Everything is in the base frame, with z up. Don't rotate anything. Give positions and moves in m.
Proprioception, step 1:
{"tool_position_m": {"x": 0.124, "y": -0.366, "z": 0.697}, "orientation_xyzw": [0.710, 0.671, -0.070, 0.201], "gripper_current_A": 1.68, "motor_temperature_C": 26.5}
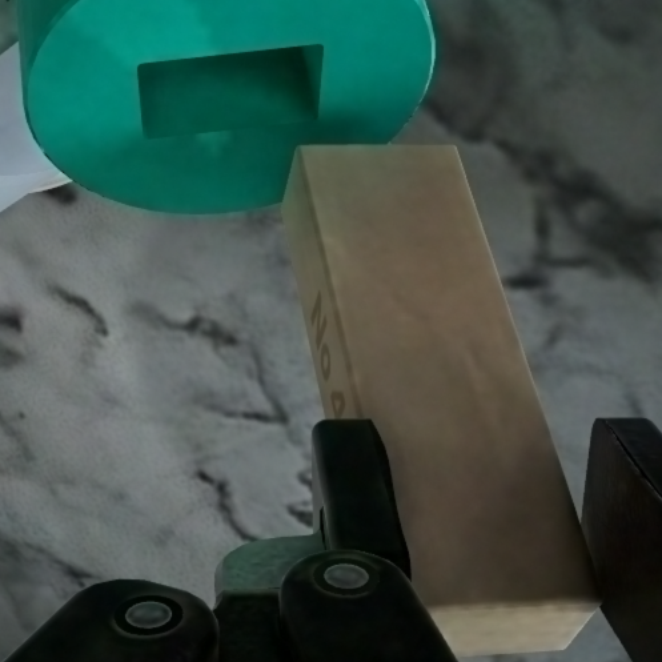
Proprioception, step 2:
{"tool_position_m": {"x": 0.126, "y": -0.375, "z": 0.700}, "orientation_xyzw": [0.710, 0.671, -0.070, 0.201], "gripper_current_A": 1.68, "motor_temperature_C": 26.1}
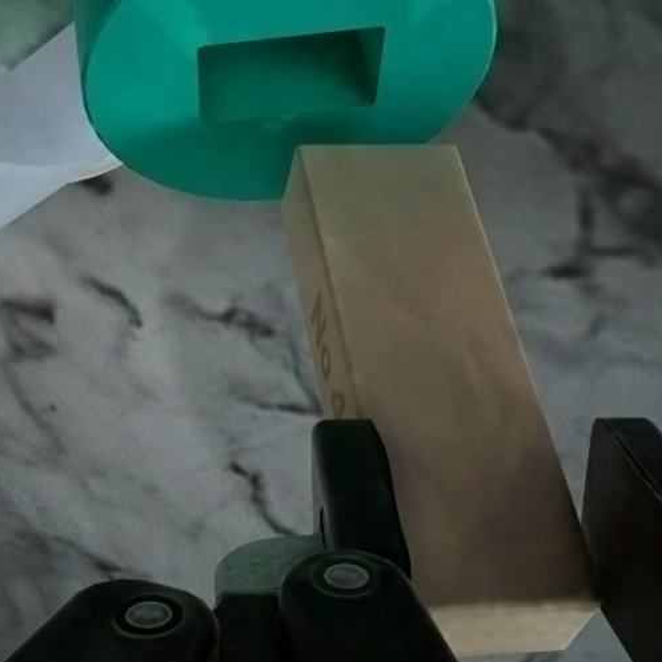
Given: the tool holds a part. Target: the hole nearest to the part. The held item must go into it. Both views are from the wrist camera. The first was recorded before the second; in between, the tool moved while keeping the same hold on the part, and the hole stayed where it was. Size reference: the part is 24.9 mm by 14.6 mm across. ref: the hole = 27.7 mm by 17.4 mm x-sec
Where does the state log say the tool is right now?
{"x": 0.126, "y": -0.375, "z": 0.700}
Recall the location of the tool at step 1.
{"x": 0.124, "y": -0.366, "z": 0.697}
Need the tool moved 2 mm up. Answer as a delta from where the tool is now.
{"x": 0.000, "y": 0.000, "z": 0.002}
